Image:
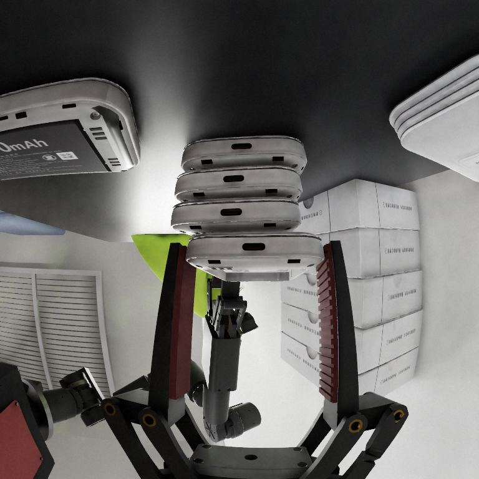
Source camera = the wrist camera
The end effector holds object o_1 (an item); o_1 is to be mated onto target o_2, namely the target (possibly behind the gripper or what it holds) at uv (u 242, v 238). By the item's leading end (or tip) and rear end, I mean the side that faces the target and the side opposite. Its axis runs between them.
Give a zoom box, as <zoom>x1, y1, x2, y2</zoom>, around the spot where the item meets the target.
<zoom>120, 130, 390, 400</zoom>
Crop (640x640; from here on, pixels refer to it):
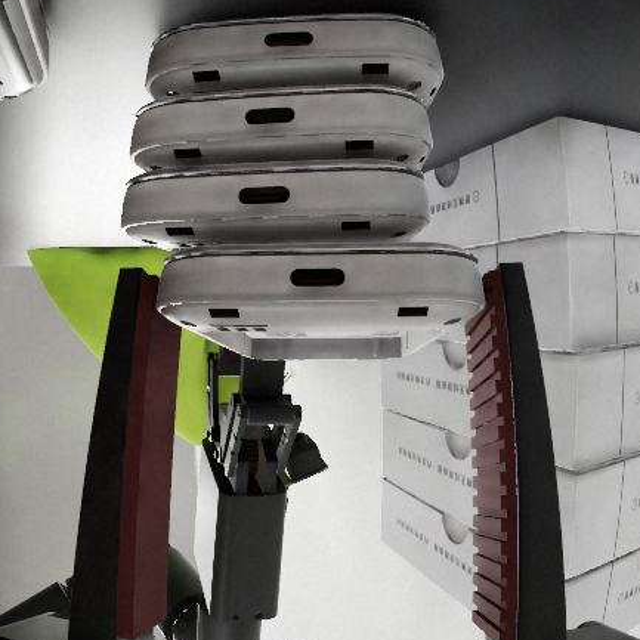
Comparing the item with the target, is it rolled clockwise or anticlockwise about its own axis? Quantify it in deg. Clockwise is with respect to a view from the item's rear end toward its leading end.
0°
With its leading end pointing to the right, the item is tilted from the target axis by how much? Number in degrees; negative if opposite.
+1
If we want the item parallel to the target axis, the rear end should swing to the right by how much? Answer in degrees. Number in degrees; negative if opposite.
+1
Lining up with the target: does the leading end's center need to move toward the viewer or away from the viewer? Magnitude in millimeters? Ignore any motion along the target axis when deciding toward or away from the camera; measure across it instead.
Hard to tell from this view: probably between 1.0 mm away and 22.0 mm away. I'd look again from closer, or from another side.
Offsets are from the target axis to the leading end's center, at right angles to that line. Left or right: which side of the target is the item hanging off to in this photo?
right
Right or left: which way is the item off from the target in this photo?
It's off to the right.
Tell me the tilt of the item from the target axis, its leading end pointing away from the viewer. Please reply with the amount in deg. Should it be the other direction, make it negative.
+10
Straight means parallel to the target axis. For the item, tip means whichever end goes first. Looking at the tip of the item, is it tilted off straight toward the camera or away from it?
Away
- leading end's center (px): (323, 292)
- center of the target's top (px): (291, 257)
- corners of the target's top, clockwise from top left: (120, 240), (425, 231), (381, 266), (225, 270)
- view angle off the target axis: 85°
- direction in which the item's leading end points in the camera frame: [0.01, -0.97, 0.24]
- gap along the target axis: 9.7 mm
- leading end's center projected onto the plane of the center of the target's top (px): (323, 255)
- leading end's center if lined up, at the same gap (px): (291, 293)
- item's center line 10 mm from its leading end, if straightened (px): (324, 330)
